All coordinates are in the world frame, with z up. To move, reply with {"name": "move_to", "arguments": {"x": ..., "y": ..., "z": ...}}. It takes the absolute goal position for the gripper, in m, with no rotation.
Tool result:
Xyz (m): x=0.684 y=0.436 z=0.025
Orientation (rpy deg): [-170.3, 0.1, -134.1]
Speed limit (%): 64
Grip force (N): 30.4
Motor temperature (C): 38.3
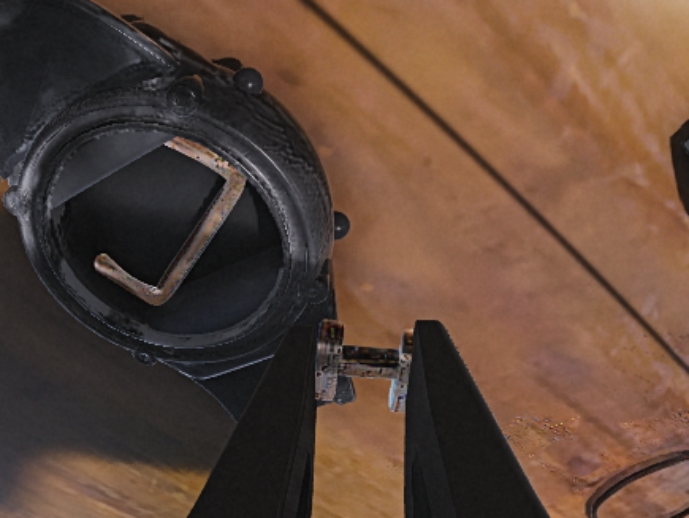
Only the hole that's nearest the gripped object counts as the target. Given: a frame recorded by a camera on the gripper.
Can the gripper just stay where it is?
{"name": "move_to", "arguments": {"x": 0.684, "y": 0.436, "z": 0.025}}

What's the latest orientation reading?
[-170.3, 0.1, -134.1]

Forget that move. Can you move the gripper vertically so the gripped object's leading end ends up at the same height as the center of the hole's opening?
{"name": "move_to", "arguments": {"x": 0.684, "y": 0.436, "z": 0.018}}
